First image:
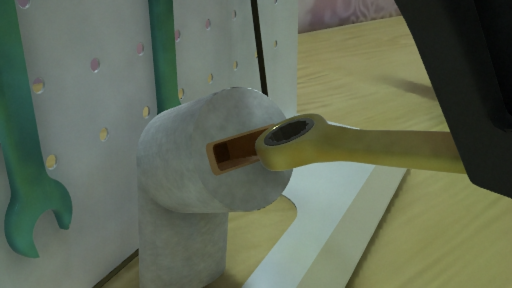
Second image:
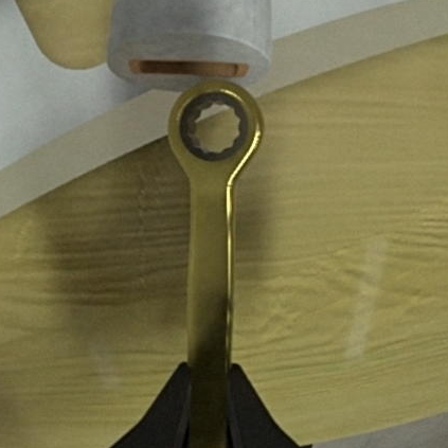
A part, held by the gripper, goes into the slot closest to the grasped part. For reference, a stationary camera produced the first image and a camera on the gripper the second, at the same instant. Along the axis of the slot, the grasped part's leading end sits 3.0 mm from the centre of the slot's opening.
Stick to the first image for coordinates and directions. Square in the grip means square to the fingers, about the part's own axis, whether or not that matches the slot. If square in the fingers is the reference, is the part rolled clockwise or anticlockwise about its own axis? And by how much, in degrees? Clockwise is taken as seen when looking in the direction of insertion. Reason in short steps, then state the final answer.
Across its leading end, its midline runs from (264, 129) to (273, 149)
Square in the fingers, that would run from (266, 128) to (271, 151)
So it's rolled about 13° anticlockwise
So: anticlockwise, 13°
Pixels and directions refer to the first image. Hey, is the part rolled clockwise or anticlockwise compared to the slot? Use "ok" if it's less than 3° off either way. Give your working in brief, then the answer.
Across its leading end, its midline runs from (264, 129) to (273, 149)
Matched to the slot, that would run from (267, 128) to (271, 151)
So it's rolled about 17° anticlockwise
So: anticlockwise
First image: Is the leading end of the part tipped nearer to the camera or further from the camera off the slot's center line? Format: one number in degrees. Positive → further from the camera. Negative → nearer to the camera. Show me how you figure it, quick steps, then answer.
If it were straight, the part would be seen about 36° from end-on
It's seen about 38° from end-on
Its rear end leans 38 - 36 = 2° further from the camera, so its leading end points nearer to the camera
So: -2
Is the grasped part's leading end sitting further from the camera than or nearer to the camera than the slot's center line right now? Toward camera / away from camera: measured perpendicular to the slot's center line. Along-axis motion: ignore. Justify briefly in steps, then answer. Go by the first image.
The first image: leading end at (269, 139), slot at (246, 148)
The second image: leading end at (218, 80), slot at (188, 68)
Let g be the gap along the axis, d the offset away from the first image's camera, and s the offset downward in the first image
s ≈ -1.3 mm
In the first image it looks 7.3 mm out along the axis: 0.56 g + 0.83 d + 0.01 s = 7.3
In the second image it looks 2.6 mm out along the axis: 0.93 g + 0.03 d + 0.37 s = 2.6
Solving: g = 3.1 mm, d = 6.7 mm
So: further
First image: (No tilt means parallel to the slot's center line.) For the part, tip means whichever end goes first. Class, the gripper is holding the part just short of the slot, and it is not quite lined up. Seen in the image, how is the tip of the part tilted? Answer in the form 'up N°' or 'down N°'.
up 9°
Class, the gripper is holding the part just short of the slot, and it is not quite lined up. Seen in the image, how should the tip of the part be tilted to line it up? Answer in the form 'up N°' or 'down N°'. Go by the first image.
down 9°
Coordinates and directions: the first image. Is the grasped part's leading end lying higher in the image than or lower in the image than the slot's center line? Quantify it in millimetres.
higher, 1.3 mm
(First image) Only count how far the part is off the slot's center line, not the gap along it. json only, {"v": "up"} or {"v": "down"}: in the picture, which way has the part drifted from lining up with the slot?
{"v": "up"}
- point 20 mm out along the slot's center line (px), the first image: (286, 141)
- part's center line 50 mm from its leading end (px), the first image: (403, 148)
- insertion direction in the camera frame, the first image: [-0.56, 0.11, 0.82]
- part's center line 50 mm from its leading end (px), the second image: (210, 293)
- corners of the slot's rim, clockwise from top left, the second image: (137, 60), (240, 64), (235, 76), (140, 73)
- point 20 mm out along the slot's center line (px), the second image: (184, 152)
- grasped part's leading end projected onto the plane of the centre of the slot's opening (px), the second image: (218, 68)
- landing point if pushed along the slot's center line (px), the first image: (263, 140)
